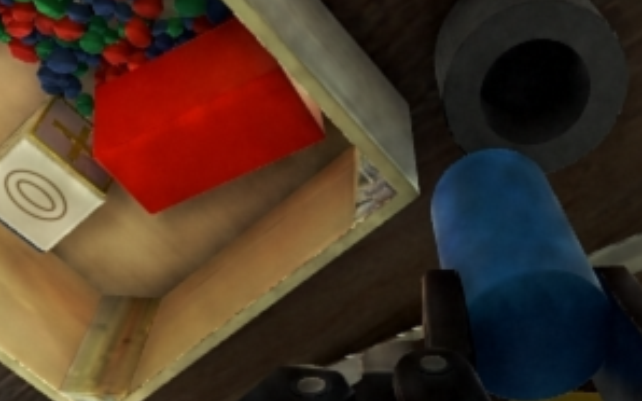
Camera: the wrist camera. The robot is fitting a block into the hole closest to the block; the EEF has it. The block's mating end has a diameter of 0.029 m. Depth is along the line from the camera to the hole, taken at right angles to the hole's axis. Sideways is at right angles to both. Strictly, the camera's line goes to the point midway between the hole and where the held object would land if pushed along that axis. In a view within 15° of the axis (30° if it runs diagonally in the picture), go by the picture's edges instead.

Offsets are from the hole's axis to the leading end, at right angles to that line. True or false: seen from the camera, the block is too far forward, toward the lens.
False
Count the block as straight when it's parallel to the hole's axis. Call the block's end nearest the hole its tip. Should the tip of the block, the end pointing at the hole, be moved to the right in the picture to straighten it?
Yes
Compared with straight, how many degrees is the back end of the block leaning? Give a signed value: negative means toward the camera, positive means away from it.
-3°
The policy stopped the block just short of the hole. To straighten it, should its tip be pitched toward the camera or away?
Its tip should be pitched toward the camera.
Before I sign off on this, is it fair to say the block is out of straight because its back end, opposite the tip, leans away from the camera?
No
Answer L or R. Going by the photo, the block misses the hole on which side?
L
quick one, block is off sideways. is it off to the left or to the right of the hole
to the left
